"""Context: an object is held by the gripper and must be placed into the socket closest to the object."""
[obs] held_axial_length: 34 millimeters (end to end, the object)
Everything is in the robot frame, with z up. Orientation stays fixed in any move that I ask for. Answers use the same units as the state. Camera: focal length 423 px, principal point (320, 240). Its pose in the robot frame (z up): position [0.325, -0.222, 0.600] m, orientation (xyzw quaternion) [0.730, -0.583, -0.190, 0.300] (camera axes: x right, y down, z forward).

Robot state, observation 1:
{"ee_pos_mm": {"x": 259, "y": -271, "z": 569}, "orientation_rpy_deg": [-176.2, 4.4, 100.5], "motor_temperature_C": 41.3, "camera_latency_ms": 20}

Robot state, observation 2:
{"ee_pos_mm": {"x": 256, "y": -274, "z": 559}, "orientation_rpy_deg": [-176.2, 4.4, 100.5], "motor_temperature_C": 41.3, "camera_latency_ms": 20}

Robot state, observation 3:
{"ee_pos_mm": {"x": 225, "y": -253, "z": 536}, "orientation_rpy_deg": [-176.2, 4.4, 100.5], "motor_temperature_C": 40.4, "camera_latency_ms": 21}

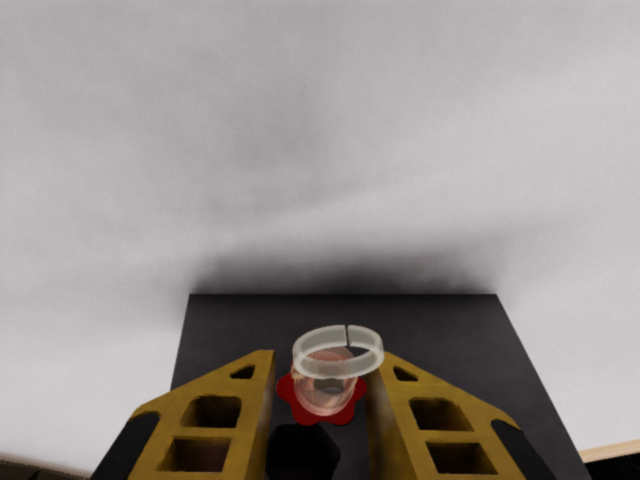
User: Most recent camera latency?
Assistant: 21 ms
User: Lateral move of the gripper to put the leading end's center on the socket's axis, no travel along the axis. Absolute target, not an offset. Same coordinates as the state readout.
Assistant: {"x": 224, "y": -249, "z": 542}
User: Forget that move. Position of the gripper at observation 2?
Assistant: {"x": 256, "y": -274, "z": 559}
